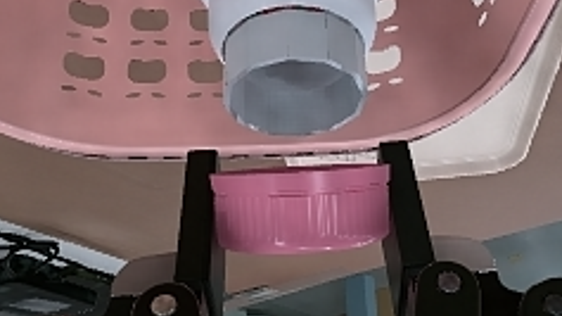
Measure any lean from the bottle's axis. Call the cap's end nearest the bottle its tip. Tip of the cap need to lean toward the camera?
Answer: No
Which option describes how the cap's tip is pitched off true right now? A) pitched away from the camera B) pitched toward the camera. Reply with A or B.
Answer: B
